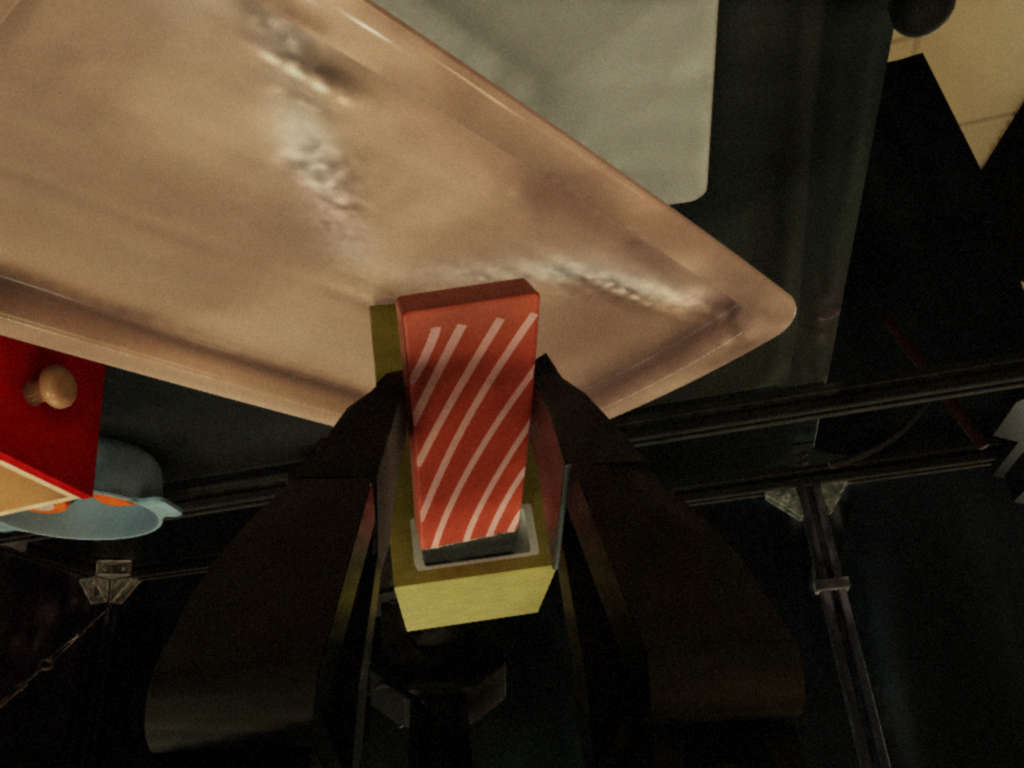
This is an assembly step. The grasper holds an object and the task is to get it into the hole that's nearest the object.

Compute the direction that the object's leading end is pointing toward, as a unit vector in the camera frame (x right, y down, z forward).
[-0.05, 0.65, 0.76]

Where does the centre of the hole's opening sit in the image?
(474,536)

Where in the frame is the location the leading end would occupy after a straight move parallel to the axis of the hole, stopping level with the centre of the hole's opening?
(466,530)

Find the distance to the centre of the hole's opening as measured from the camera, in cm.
20.3 cm

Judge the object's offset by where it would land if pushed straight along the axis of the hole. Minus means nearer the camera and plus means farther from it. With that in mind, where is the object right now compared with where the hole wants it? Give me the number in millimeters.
+1.5 mm

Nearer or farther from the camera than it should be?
farther

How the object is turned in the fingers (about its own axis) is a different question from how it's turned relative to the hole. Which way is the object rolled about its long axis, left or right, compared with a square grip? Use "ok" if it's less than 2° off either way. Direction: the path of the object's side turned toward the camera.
right

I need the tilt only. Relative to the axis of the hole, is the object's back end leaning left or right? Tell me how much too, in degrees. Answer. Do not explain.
1.1° left

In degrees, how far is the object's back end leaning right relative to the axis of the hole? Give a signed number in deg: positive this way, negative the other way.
-1.1

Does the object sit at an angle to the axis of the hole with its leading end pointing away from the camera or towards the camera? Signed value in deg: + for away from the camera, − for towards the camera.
-12.9

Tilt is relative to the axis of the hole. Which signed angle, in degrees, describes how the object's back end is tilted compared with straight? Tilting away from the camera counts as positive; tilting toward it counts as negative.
+12.9°

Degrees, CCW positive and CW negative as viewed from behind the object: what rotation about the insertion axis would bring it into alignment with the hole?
-5.5°

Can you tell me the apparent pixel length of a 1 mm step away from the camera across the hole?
3.9

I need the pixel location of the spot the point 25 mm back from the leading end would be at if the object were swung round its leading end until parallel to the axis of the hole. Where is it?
(467,491)

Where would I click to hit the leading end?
(466,526)

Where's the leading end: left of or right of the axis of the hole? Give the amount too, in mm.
2.1 mm left

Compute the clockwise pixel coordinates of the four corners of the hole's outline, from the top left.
(418,521), (523,507), (530,551), (423,566)
